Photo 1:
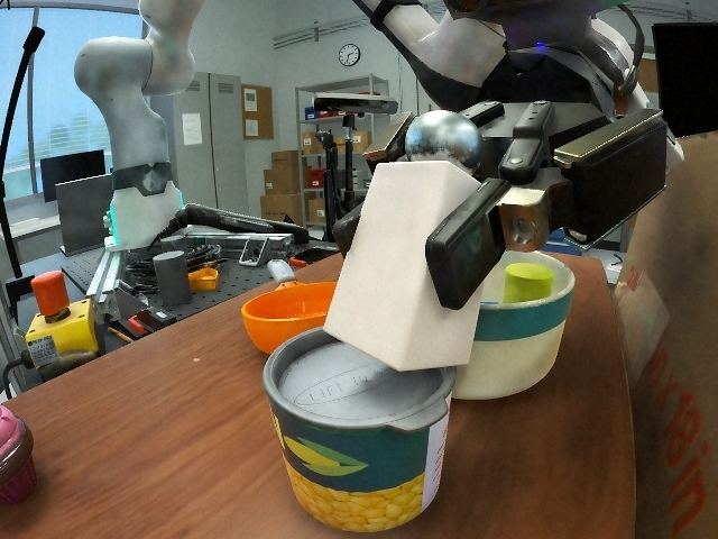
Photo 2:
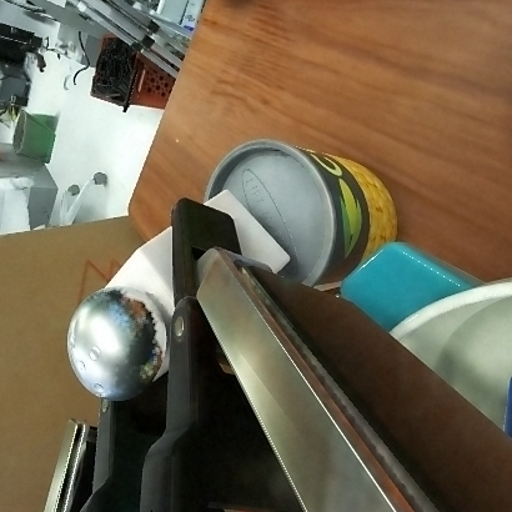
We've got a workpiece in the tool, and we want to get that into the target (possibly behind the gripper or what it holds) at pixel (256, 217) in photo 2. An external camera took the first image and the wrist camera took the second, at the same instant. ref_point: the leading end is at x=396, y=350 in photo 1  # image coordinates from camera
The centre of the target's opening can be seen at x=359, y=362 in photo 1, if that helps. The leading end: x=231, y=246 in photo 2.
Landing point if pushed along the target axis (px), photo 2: x=244, y=245
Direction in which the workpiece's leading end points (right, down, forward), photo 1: [-0.24, 0.97, 0.04]
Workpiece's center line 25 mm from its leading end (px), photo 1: x=415, y=273
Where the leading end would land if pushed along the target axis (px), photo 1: x=395, y=370
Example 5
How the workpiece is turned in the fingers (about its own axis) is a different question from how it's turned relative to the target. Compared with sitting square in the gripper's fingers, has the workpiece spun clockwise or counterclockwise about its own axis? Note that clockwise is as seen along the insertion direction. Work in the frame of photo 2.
Clockwise
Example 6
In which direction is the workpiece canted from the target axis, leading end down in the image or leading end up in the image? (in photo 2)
Up
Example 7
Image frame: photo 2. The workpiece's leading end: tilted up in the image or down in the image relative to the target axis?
Up
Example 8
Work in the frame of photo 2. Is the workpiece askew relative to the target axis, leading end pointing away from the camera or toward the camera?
Away
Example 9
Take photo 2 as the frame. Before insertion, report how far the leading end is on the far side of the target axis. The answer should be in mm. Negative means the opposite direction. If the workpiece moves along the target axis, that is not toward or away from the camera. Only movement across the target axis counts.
7
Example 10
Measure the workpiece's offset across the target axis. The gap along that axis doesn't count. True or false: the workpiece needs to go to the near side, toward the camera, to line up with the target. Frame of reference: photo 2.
True
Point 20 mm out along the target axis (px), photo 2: x=222, y=217
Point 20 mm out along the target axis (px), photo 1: x=356, y=309
